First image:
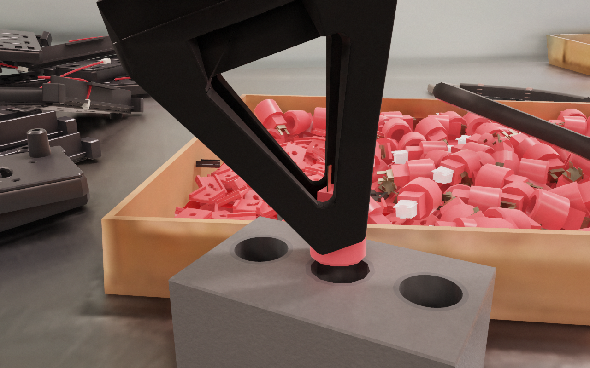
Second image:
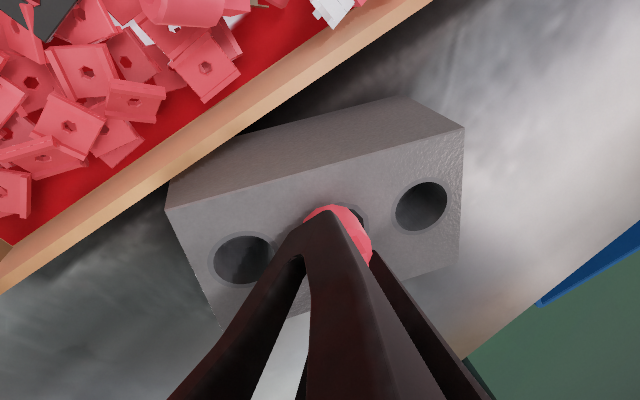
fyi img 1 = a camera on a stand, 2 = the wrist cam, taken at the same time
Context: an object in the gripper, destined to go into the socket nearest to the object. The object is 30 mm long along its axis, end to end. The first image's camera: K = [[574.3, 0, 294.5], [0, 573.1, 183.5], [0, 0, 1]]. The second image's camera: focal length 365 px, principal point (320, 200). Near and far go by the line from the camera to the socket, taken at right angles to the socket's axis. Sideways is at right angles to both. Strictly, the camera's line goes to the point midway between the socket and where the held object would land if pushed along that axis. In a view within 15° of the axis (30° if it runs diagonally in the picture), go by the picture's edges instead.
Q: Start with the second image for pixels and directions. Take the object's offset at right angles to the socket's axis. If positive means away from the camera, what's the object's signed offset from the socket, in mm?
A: -4.0 mm
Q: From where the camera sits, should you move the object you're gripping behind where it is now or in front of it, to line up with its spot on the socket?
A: Behind
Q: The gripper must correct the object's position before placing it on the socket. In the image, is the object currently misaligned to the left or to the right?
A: To the left
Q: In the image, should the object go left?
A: No
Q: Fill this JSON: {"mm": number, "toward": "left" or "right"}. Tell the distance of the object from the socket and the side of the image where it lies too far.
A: {"mm": 1.5, "toward": "left"}
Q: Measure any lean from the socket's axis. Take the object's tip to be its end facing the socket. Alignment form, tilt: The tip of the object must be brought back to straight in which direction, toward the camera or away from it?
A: The tip must be brought back 5° toward the camera.
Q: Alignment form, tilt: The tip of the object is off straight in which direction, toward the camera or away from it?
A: The tip is off straight by 5° away from the camera.
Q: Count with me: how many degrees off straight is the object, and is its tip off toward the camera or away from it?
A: 5 degrees, away from the camera.
